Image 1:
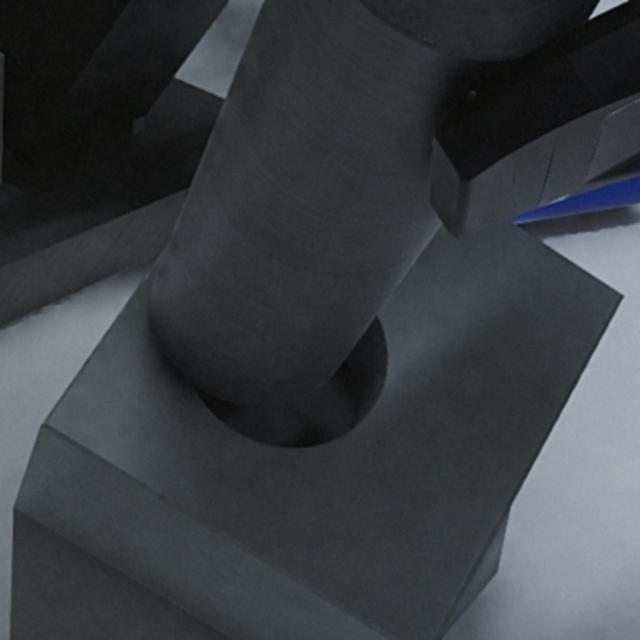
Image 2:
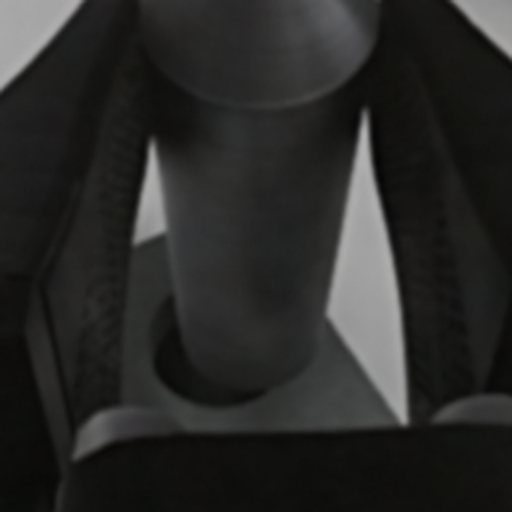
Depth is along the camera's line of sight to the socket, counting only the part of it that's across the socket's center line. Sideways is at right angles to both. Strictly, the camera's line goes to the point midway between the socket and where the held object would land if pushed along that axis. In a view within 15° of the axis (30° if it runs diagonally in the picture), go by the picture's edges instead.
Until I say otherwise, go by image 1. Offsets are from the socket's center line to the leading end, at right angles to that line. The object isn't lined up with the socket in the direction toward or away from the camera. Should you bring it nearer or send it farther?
Nearer

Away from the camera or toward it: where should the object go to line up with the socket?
Toward it

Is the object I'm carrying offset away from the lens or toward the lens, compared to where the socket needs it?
It's offset away from the lens.

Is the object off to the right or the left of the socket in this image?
The left
